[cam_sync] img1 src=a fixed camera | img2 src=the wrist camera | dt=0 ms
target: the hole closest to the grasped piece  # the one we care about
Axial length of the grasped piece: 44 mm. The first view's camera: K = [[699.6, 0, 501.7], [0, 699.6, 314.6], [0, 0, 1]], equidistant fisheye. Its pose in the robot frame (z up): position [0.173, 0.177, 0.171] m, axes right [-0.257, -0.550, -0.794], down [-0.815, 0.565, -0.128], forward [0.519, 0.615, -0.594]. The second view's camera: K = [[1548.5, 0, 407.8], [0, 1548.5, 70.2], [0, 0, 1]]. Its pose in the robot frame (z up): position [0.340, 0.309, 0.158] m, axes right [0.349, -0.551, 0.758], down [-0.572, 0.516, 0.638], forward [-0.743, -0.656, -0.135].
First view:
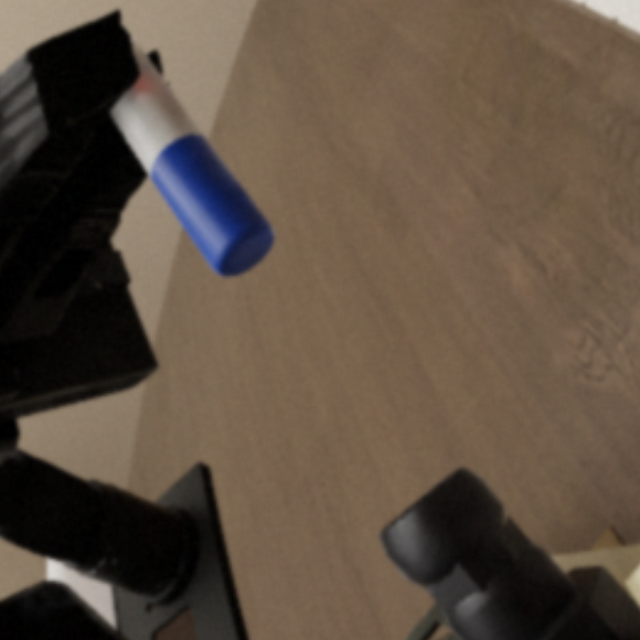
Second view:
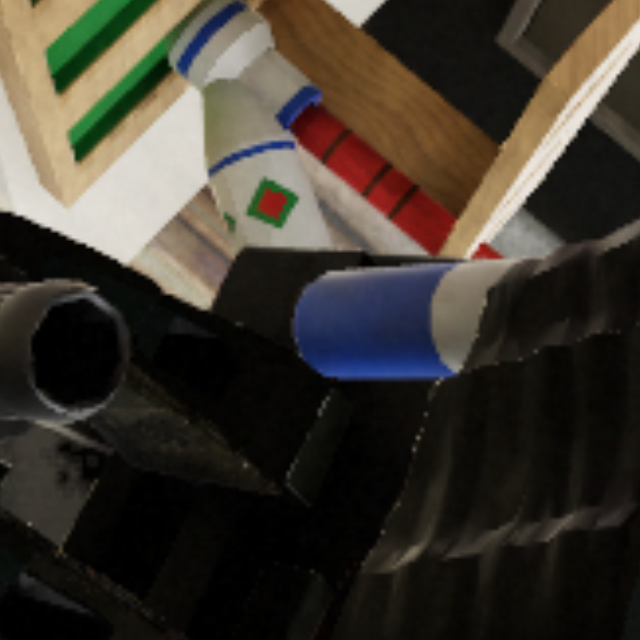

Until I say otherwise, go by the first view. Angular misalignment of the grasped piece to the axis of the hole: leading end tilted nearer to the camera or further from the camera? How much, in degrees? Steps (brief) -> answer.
Leading end at (248, 255)
30 mm back along its center line: (138, 98)
If it were straight, that would be at (136, 95)
The difference has a component of 3.1 px further from the camera
At about 4.44 px/mm, that's 3.1 / 4.44 = 0.7 mm
Its rear end leans asin(0.7 / 30) = 1° that way, so its leading end points nearer to the camera
Answer: Nearer, 1°

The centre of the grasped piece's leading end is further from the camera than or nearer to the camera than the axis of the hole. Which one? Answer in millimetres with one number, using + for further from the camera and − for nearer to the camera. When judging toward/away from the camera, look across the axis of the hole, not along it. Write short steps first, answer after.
The first view: leading end at (248, 255), hole at (421, 499)
The second view: leading end at (328, 324), hole at (79, 350)
Let g be the gap along the axis, d the offset away from the first view's camera, and s the offset to the right in the first view
s ≈ 1.7 mm
In the first view it looks 34.9 mm out along the axis: 1.0 g + 0.01 d = 34.9
In the second view it looks 20.6 mm out along the axis: 0.54 g - 0.84 d = 20.6
Solving: g = 34.9 mm, d = -2.1 mm
Answer: -2.1
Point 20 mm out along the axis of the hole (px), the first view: (312, 364)
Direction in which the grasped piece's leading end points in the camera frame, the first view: [0.65, 0.75, -0.14]
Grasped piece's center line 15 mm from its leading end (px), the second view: (453, 320)
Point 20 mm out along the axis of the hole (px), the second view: (201, 347)
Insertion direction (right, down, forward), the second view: [-0.70, 0.14, 0.70]
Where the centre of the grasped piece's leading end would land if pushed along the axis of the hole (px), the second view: (96, 333)
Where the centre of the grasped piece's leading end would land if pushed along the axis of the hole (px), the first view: (432, 490)

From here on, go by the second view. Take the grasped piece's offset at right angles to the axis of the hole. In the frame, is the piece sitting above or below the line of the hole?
Above

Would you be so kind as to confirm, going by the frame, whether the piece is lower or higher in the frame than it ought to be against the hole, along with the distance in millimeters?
Higher, 1.7 mm
